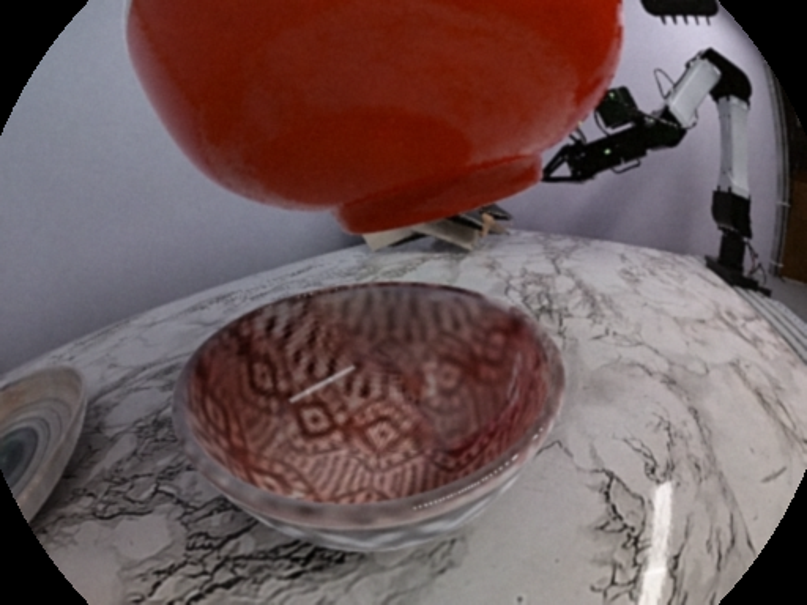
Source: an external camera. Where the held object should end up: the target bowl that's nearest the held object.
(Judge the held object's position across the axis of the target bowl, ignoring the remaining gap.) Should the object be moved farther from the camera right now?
Yes

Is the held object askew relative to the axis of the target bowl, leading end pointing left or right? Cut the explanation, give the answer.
right

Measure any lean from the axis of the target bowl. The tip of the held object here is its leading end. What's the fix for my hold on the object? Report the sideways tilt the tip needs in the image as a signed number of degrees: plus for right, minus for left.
-15°

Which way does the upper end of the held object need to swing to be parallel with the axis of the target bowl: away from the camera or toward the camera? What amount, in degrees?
away, 5°

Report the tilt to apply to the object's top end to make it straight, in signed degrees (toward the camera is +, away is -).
-5°
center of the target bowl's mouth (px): (361, 337)
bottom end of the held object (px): (440, 196)
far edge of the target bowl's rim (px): (372, 283)
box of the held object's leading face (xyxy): [342, 172, 543, 236]
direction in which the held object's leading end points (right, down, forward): [0.31, 0.85, 0.43]
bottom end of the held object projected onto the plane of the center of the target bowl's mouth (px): (442, 338)
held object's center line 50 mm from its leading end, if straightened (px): (430, 26)
